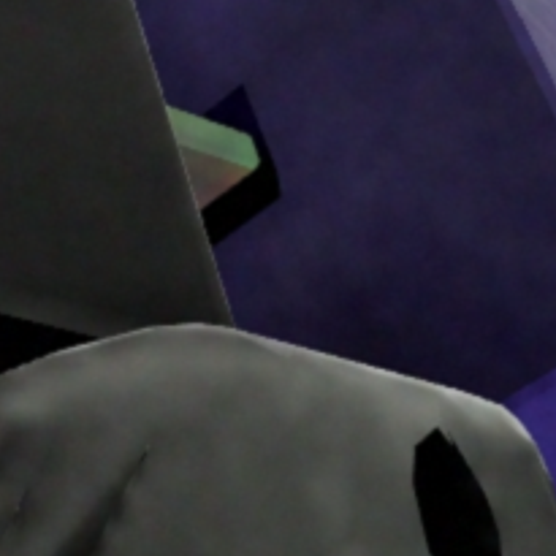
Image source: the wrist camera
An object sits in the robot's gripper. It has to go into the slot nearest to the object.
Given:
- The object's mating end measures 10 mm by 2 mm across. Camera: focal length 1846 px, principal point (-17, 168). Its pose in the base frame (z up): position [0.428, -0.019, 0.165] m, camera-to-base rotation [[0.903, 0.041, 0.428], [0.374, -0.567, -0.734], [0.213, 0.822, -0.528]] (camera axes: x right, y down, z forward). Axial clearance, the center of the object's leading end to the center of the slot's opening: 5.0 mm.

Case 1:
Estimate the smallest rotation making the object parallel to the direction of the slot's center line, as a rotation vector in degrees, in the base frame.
[0, 0, -1]
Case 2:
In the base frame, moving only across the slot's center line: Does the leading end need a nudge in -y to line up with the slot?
Yes
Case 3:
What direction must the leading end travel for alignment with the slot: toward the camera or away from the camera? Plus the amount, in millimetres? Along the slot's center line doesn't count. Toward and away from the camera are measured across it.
6.1 mm away
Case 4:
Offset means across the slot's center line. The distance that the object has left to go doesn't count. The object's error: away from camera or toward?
Toward the camera.
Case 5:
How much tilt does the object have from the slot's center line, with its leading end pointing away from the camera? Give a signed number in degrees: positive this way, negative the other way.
-1
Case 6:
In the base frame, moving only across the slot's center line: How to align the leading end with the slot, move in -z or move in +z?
-z
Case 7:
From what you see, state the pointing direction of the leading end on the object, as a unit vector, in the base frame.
[0.95, -0.31, 0.00]
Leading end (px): (184, 205)
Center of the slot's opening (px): (162, 214)
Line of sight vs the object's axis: 44°
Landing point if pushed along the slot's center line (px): (248, 226)
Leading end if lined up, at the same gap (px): (98, 195)
